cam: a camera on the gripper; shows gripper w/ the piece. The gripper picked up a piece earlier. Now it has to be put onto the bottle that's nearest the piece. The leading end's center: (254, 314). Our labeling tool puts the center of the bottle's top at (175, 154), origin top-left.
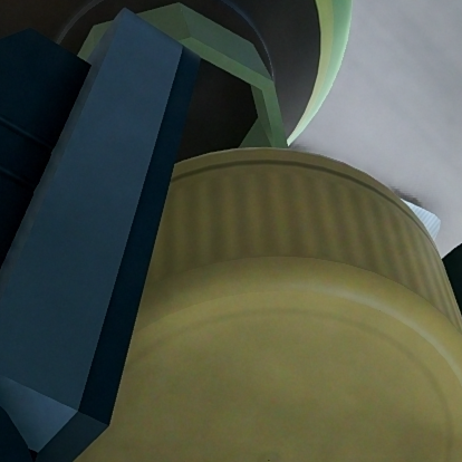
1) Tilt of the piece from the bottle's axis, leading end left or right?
Right

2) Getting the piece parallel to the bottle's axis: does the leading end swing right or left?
Left

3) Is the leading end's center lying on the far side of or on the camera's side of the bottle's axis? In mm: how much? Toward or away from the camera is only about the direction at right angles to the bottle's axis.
2.9 mm to the far side

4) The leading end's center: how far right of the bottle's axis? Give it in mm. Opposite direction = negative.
3.4

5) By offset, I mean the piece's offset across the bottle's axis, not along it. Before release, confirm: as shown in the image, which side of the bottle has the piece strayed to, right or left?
Right

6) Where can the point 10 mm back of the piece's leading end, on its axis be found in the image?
(263, 395)

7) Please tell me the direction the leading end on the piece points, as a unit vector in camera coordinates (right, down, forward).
[-0.06, -0.47, 0.88]

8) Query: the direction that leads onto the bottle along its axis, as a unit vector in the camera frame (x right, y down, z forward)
[-0.17, -0.47, 0.87]

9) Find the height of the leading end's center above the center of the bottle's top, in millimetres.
27.2

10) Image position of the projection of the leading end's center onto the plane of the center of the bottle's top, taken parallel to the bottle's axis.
(211, 170)
